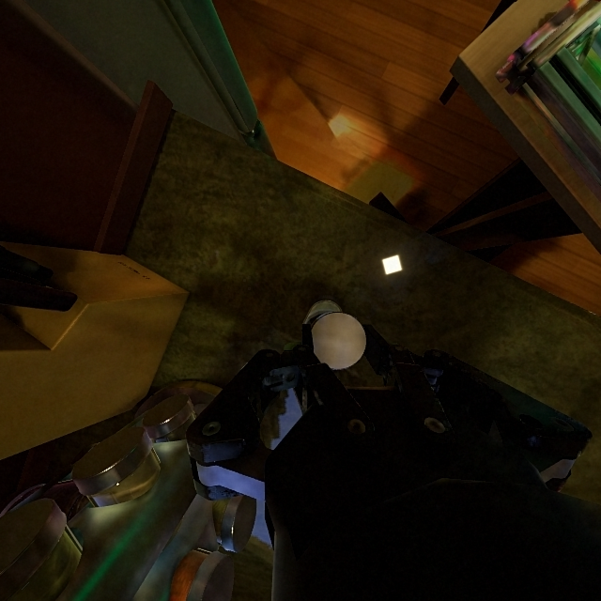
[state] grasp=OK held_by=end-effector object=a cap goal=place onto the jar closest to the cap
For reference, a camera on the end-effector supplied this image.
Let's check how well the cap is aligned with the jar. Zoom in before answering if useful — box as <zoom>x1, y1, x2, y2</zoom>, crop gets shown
<zoom>290, 260, 420, 390</zoom>
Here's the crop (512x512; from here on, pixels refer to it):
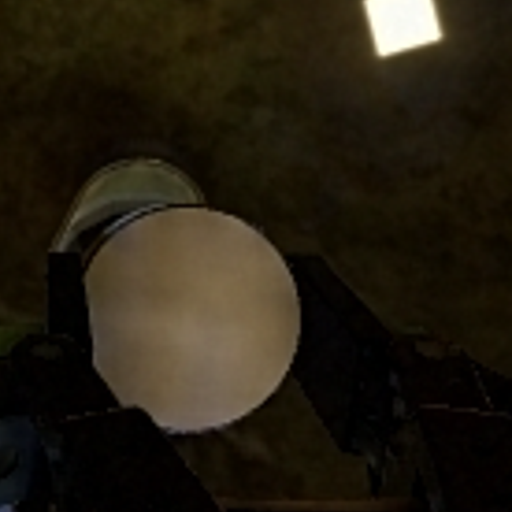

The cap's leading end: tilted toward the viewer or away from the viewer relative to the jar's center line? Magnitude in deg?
11° away

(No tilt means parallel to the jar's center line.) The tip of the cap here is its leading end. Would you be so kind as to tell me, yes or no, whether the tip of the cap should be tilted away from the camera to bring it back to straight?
No

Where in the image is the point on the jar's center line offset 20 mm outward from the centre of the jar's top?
(133, 324)

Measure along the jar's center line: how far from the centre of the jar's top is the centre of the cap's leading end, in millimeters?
Hard to tell from this far: probably 0 to 17 mm. A closer look would settle it.

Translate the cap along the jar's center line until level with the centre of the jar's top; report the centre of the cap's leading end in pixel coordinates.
(175, 301)

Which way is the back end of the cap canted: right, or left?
It's canted right.

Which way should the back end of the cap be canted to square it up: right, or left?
It should be canted left.

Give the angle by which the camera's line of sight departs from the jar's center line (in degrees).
16

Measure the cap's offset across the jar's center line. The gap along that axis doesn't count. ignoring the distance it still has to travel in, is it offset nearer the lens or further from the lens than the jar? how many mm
further from the lens, 1.7 mm

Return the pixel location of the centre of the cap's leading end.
(177, 311)

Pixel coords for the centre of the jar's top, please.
(134, 294)

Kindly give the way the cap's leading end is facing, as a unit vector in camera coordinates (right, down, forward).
[0.00, 0.09, 1.00]

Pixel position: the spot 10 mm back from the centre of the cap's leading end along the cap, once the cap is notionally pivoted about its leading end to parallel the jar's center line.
(179, 326)

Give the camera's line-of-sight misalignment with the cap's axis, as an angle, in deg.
11
